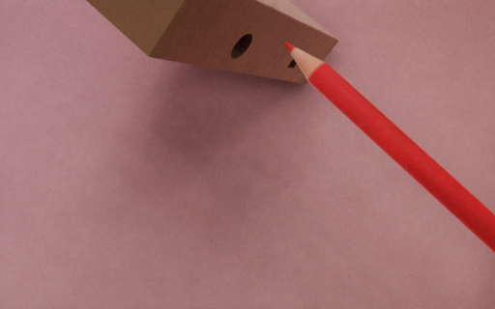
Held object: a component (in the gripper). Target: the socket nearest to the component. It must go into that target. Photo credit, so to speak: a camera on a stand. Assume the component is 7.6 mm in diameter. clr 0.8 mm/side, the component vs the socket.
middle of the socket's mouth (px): (241, 46)
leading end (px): (285, 42)
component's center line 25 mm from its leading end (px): (347, 99)
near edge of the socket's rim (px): (236, 42)
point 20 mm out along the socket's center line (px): (290, 87)
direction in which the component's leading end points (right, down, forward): [-0.69, -0.69, 0.22]
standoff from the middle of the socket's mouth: 10 mm
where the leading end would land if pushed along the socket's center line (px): (261, 23)

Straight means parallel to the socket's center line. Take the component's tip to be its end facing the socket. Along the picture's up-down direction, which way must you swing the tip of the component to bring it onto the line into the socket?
Downward

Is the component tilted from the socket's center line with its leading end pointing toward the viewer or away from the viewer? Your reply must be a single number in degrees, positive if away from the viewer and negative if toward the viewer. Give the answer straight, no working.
-3

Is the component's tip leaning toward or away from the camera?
It's leaning toward the camera.

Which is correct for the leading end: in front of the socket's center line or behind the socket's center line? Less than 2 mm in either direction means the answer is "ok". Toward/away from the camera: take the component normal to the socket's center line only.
ok
